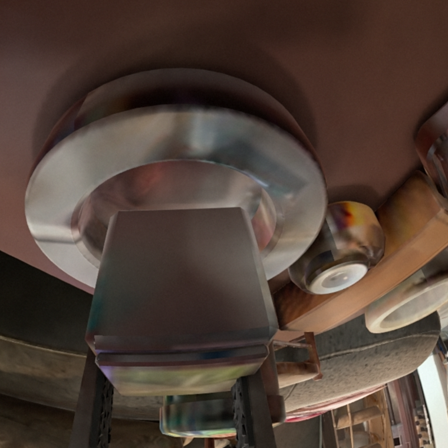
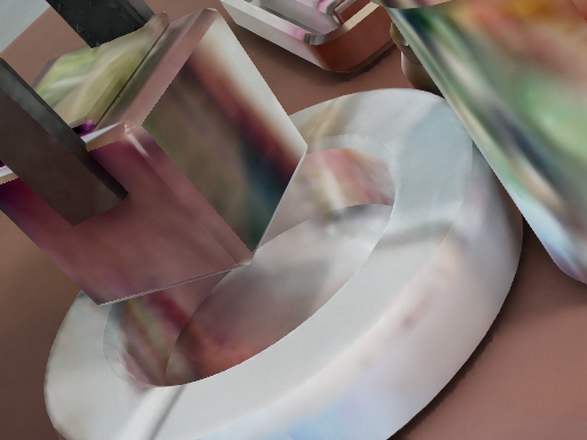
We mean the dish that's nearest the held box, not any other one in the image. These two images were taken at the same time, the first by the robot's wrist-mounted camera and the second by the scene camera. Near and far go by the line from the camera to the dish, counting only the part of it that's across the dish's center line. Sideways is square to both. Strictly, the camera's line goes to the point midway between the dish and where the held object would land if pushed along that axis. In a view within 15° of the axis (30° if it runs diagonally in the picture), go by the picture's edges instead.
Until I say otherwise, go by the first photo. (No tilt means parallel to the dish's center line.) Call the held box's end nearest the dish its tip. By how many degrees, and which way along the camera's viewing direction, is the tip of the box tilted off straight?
2° away from the camera

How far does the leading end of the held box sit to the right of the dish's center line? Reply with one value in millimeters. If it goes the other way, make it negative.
-0.2

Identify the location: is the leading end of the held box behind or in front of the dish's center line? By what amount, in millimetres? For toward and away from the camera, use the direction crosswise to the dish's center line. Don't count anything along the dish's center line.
8.1 mm in front

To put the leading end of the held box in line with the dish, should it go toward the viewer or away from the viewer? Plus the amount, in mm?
8.1 mm away

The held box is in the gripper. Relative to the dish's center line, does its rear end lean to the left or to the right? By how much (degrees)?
1 degree right

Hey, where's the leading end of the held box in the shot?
[177, 251]

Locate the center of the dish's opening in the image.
[177, 240]

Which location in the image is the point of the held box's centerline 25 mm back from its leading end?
[180, 298]

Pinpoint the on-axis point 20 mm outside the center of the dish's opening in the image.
[178, 274]

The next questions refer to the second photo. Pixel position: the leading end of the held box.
[206, 234]

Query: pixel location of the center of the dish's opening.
[247, 255]

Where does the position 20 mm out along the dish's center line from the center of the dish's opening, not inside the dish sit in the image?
[211, 209]

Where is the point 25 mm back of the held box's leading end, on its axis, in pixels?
[159, 175]

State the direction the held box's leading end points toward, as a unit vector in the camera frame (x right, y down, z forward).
[0.55, 0.72, 0.42]

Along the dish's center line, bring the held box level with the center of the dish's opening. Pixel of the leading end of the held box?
[227, 260]

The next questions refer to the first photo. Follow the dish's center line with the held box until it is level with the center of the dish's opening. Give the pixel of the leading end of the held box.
[177, 231]

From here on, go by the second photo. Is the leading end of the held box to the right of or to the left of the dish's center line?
Left

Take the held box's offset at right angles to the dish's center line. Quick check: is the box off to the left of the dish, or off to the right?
It's off to the left.

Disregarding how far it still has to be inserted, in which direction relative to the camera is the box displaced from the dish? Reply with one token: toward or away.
away
